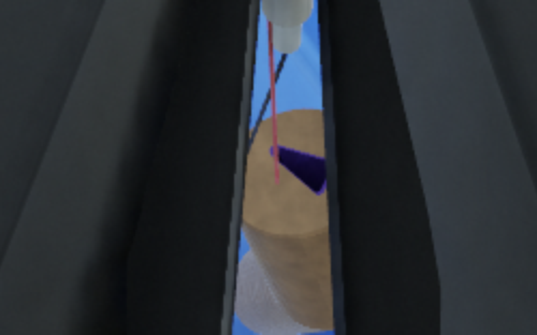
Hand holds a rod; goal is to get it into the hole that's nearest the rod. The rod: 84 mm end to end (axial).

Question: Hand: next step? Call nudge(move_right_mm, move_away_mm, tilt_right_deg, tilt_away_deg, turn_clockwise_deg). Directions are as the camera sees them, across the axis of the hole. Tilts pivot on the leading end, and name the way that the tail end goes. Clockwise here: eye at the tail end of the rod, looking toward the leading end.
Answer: nudge(3.8, 5.8, -11, 7, 0)
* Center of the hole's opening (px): (296, 169)
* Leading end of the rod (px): (259, 175)
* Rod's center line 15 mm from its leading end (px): (258, 94)
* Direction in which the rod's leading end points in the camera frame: [0.02, 0.64, 0.77]
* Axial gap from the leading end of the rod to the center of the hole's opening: 9.8 mm
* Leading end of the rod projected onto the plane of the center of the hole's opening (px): (280, 226)
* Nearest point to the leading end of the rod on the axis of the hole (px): (276, 117)
